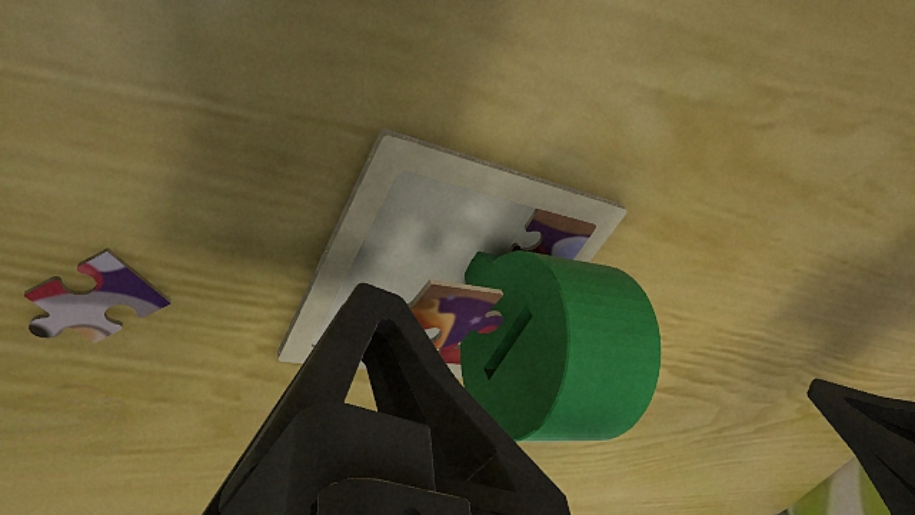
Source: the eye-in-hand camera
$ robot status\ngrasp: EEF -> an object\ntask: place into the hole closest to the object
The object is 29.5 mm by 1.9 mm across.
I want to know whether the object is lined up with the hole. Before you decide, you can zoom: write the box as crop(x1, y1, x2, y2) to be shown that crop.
crop(350, 190, 600, 440)
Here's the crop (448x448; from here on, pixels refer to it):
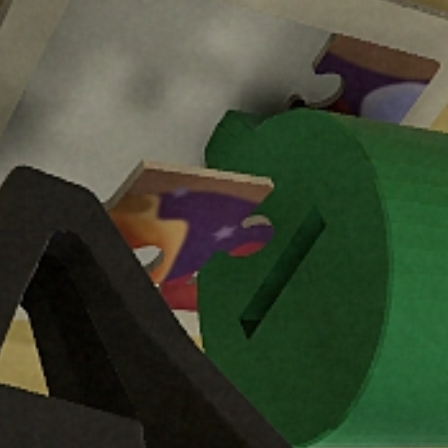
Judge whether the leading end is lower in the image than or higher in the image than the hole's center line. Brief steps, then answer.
Leading end at [266, 238], hole at [280, 274]
Gap along the axis ≈ 6.6 mm
Pushed straight in, it lands at [295, 241]
Its miss has a component of 34.6 px up in the image
Scale that way ≈ 5.18 px/mm
Offset = 34.6 / 5.18 = 6.7 mm
Final answer: higher
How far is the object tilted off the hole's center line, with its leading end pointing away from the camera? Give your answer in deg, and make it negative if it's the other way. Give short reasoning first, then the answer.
If it were straight, the object would be seen about 56° from end-on
It's seen about 45° from end-on
Its rear end leans 56 - 45 = 11° towards the camera, so its leading end points away from the camera
Final answer: 11
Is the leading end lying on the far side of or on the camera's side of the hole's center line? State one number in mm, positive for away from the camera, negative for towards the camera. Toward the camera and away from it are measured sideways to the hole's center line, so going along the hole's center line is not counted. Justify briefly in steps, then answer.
Leading end at [266, 238], hole at [280, 274]
Gap along the axis ≈ 6.6 mm
Pushed straight in, it lands at [295, 241]
Its miss has a component of 11.8 px towards the camera
Scale that way ≈ 2.95 px/mm
Offset = 11.8 / 2.95 = 4.0 mm
Final answer: -4.0
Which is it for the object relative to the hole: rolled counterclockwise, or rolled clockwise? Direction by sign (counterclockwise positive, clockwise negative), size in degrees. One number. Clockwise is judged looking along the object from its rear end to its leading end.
-5
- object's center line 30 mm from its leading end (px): [143, 225]
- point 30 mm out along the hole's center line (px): [144, 263]
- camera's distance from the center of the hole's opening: 21.6 cm
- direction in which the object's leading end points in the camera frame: [0.75, 0.14, 0.64]
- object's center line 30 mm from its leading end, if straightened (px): [125, 223]
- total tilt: 11°
